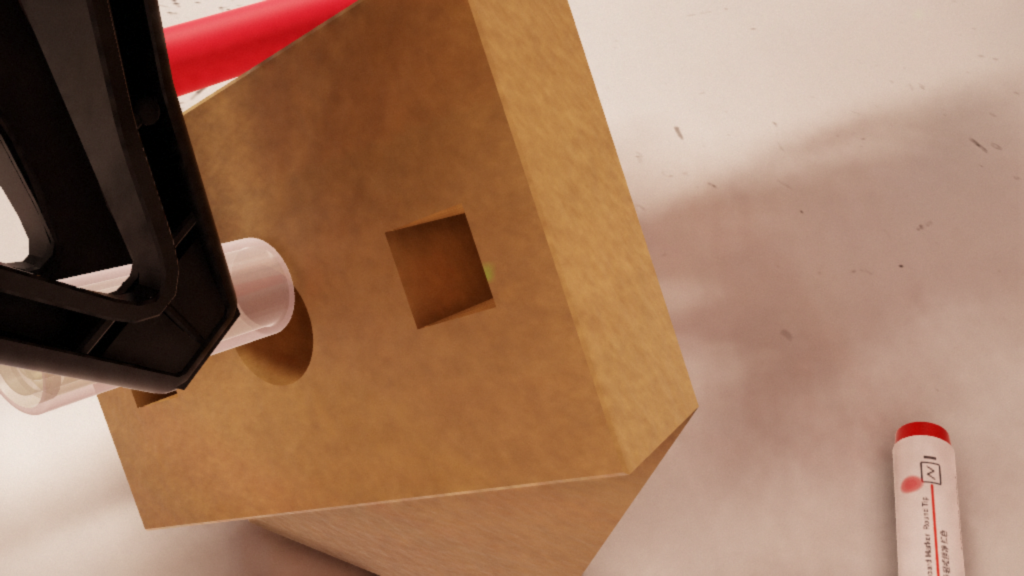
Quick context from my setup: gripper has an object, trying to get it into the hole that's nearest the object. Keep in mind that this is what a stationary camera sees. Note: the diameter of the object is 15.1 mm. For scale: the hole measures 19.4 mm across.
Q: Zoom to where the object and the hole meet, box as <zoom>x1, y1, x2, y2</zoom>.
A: <zoom>60, 170, 410, 520</zoom>
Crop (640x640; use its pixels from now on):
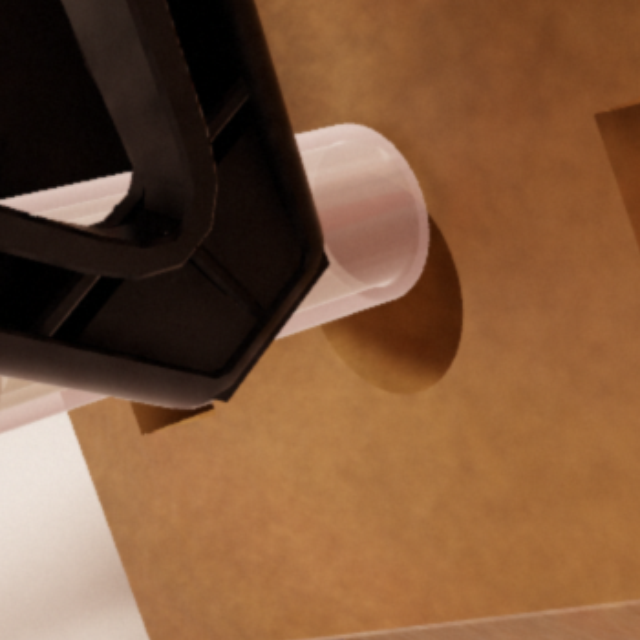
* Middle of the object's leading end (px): [365, 213]
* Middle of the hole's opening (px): [379, 284]
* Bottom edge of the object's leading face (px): [393, 299]
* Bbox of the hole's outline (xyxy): [302, 172, 462, 394]
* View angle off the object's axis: 52°
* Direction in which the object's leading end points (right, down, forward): [0.53, -0.22, 0.82]
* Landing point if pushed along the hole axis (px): [374, 210]

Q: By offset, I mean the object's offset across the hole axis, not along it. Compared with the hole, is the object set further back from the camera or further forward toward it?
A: Further forward

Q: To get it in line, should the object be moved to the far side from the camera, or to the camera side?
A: To the far side from the camera, 2.3 mm.

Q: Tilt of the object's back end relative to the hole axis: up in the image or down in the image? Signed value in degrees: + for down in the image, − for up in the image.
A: 0

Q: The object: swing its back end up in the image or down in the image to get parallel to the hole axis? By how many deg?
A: 0°
